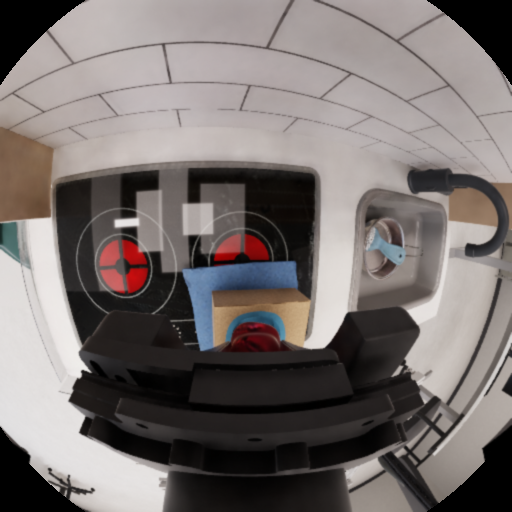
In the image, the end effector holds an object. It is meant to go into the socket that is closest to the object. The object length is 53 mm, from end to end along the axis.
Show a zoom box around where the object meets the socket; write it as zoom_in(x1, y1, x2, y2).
zoom_in(210, 290, 310, 390)
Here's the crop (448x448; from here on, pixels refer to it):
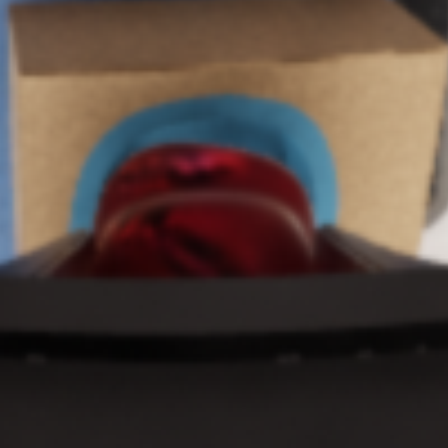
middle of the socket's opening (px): (206,216)
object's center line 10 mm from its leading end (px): (201,256)
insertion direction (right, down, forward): [-0.24, -0.19, 0.95]
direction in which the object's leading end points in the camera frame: [-0.01, -0.29, 0.96]
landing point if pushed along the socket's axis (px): (194,205)
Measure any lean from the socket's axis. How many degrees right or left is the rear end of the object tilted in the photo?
15° left.
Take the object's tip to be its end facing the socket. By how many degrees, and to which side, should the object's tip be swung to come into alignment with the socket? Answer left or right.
15 degrees, left
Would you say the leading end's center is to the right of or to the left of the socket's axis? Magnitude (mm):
left, 1.2 mm
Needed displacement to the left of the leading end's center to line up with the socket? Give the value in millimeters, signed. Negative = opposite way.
-1.2
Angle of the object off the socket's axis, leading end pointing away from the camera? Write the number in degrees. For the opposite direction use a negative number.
-1
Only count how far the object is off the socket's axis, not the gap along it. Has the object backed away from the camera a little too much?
No
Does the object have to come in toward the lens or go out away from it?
out
